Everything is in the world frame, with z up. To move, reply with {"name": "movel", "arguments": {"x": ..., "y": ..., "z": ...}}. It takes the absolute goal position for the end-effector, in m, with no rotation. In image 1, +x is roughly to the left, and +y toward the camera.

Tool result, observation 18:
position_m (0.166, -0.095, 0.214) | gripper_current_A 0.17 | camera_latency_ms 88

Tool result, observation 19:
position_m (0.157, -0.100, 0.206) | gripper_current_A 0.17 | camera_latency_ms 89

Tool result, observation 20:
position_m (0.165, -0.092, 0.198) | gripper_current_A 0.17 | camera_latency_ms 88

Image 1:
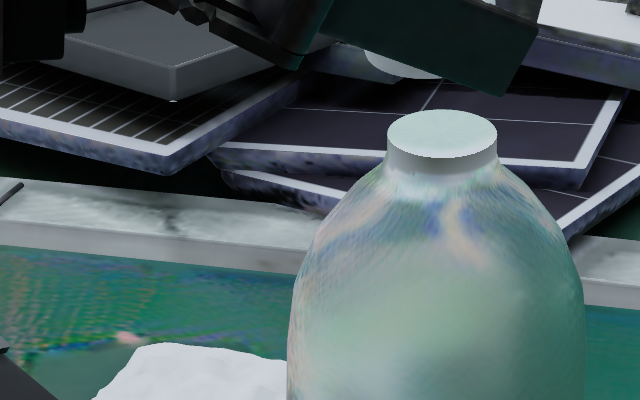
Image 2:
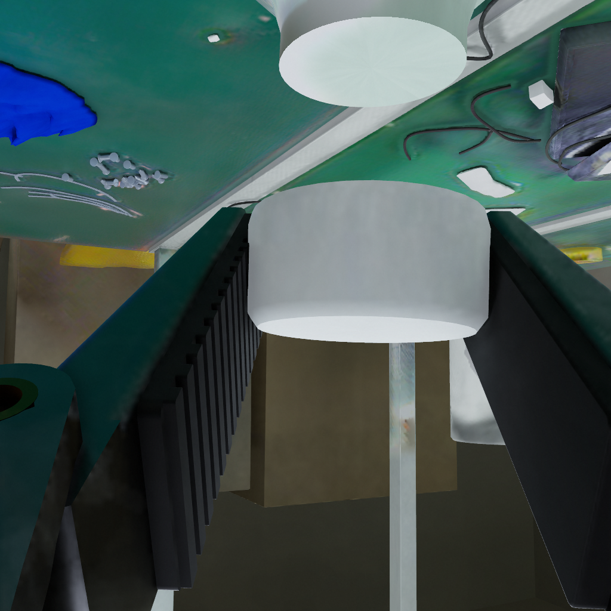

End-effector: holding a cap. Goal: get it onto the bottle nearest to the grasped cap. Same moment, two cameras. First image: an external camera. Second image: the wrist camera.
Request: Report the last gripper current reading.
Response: 0.17 A

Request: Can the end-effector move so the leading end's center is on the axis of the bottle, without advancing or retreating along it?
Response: {"name": "movel", "arguments": {"x": 0.162, "y": -0.094, "z": 0.198}}
